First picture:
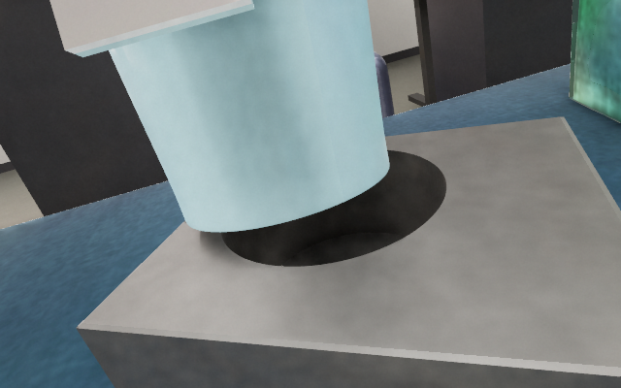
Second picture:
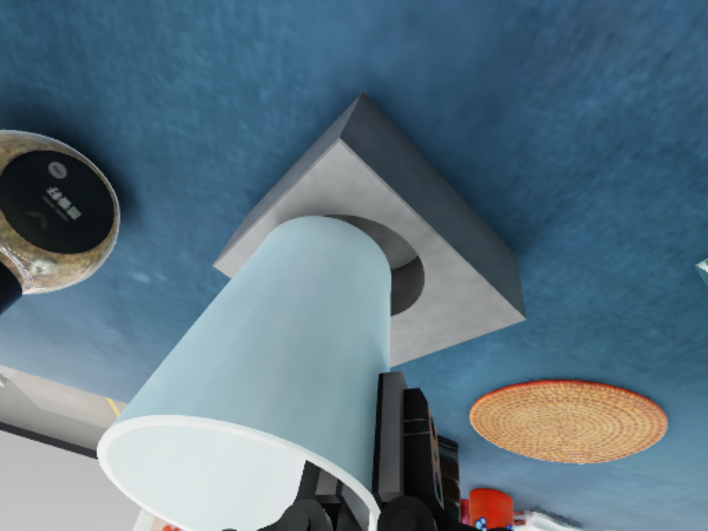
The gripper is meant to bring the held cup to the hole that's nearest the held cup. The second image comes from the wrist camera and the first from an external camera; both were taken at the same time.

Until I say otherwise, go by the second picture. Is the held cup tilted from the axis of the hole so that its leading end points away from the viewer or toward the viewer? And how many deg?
9.0° away
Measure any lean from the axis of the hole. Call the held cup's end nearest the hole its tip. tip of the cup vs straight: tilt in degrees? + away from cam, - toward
+9.0°
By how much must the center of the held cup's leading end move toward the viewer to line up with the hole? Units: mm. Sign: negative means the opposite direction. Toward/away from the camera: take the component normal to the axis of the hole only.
-0.5
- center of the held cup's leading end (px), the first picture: (287, 186)
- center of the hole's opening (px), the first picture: (329, 195)
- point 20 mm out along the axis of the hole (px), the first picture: (315, 139)
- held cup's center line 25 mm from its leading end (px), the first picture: (265, 110)
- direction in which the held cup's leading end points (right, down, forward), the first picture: [0.25, 0.92, 0.29]
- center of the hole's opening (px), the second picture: (350, 274)
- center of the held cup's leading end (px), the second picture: (323, 275)
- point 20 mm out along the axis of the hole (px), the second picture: (341, 303)
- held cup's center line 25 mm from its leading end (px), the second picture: (311, 310)
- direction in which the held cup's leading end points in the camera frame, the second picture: [0.16, -0.58, 0.80]
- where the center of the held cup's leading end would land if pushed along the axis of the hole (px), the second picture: (327, 265)
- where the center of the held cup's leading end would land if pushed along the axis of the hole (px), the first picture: (292, 205)
